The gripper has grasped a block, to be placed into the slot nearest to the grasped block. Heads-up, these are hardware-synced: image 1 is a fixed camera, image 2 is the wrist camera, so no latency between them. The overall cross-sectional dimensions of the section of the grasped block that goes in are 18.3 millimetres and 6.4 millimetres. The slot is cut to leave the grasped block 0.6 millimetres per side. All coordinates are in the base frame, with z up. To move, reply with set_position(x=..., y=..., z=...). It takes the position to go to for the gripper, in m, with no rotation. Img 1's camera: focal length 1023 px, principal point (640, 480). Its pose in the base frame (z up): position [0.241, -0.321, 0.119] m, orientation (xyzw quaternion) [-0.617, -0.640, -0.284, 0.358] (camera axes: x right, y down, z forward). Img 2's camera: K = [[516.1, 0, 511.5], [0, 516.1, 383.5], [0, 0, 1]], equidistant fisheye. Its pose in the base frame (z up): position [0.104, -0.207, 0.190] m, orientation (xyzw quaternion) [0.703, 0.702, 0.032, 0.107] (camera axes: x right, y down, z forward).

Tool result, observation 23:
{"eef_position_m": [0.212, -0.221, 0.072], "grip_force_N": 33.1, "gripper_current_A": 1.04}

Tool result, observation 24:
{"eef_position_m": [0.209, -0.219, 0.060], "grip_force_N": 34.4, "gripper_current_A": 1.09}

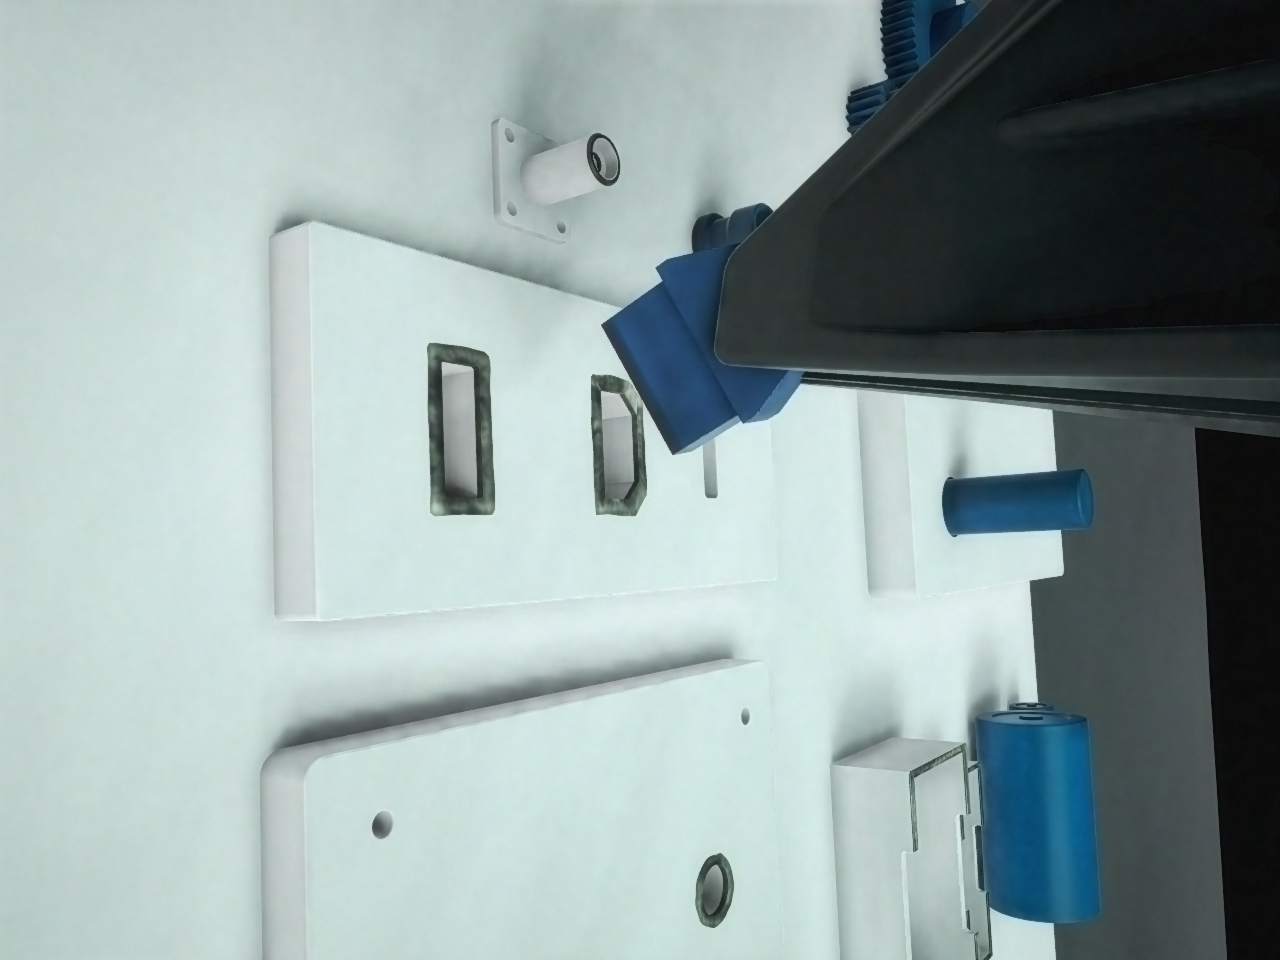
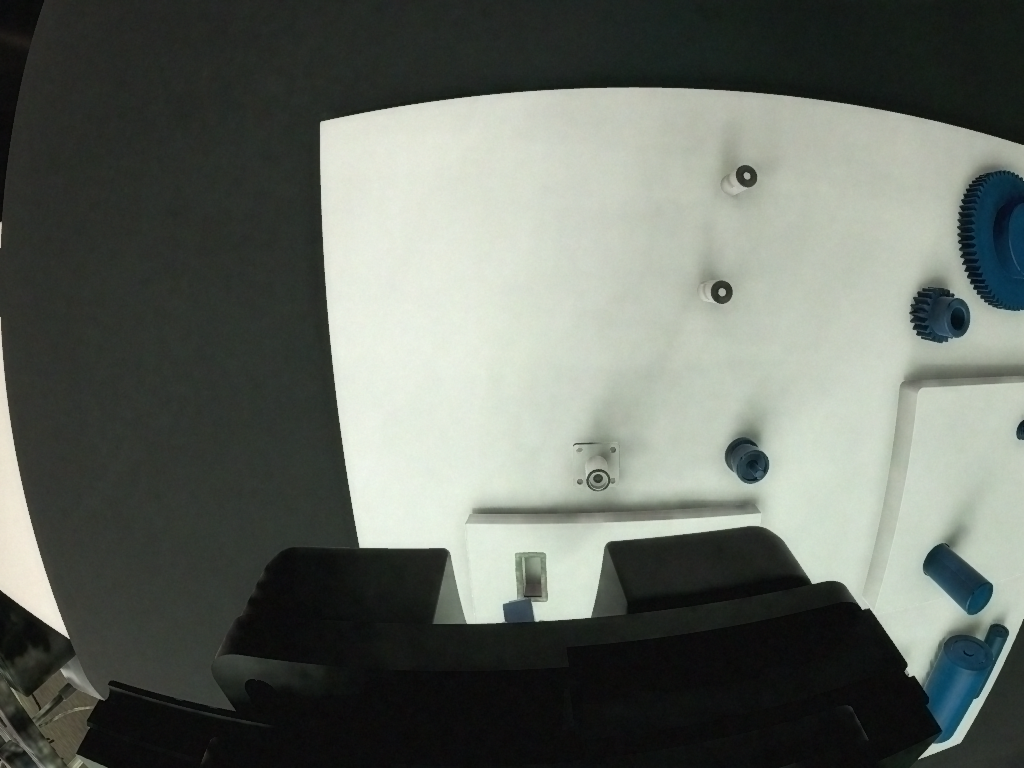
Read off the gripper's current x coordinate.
0.209

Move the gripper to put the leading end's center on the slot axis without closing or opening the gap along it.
set_position(x=0.211, y=-0.218, z=0.060)

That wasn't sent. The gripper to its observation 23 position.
set_position(x=0.212, y=-0.221, z=0.072)
